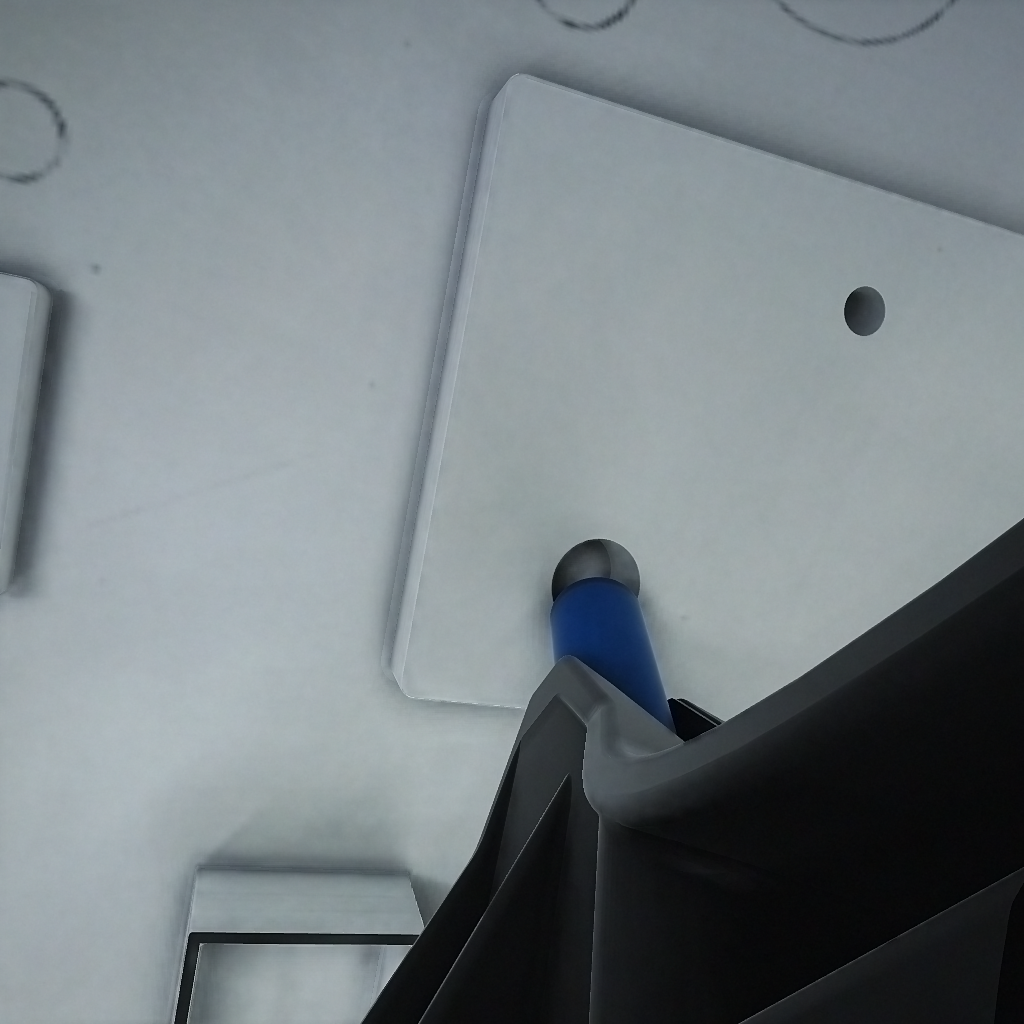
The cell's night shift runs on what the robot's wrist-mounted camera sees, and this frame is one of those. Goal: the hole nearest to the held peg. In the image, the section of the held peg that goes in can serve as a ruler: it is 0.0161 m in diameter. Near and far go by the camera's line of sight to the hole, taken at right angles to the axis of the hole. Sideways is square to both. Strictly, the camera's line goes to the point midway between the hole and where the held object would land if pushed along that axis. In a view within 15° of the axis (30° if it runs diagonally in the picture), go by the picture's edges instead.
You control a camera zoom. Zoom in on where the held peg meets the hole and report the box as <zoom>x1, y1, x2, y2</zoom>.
<zoom>480, 510, 760, 790</zoom>
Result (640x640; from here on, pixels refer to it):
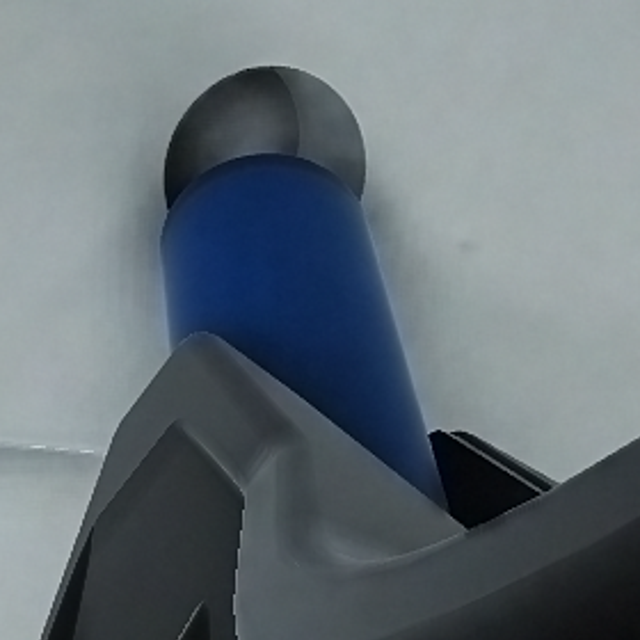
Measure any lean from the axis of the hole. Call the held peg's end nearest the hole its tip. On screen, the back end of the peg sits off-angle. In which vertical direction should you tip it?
Up
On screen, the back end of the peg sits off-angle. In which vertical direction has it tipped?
Down
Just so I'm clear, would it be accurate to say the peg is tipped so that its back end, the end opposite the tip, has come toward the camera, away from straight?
Yes
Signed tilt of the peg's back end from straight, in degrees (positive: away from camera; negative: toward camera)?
-5°
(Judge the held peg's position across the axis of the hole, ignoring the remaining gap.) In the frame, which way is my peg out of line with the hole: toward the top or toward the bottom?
bottom
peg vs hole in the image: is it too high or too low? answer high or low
low
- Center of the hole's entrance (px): [266, 172]
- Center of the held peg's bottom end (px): [264, 243]
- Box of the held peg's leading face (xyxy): [159, 150, 369, 332]
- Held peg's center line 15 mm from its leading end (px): [284, 353]
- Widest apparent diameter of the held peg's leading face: 210 px
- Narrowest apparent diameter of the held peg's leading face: 180 px
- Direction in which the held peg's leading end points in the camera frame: [0.00, -0.40, 0.92]
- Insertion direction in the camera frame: [-0.28, -0.12, 0.95]
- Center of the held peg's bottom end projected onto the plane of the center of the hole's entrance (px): [243, 230]
